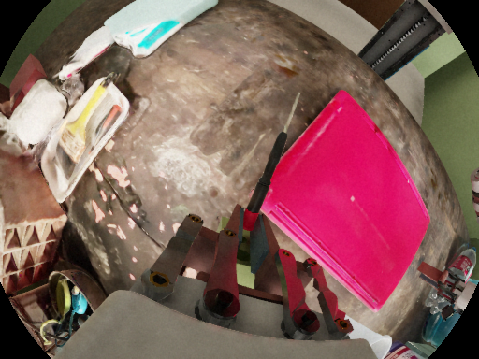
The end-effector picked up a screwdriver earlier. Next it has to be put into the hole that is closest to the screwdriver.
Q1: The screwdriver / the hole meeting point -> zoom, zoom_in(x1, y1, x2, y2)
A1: zoom_in(190, 160, 300, 270)
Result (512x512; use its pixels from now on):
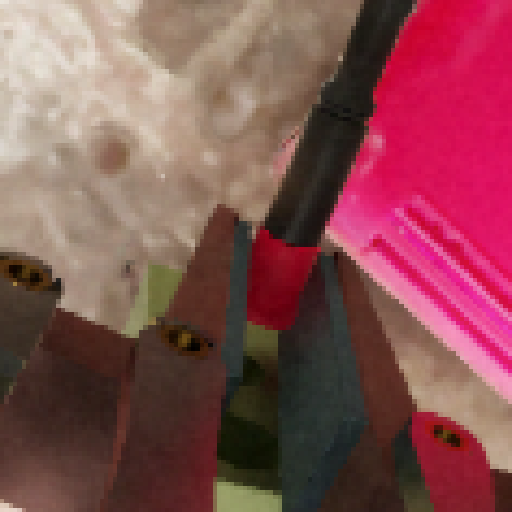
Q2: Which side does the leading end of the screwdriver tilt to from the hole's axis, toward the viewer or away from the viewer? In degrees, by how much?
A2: toward, 0.7°
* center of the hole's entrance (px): [225, 363]
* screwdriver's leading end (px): [257, 311]
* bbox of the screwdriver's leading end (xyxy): [220, 291, 293, 331]
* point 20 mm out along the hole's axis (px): [265, 268]
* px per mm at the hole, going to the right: 5.4
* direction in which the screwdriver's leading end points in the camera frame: [-0.37, 0.92, 0.12]
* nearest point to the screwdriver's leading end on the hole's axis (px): [246, 313]
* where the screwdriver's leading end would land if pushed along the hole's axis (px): [236, 360]
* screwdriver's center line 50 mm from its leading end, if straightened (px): [359, 55]
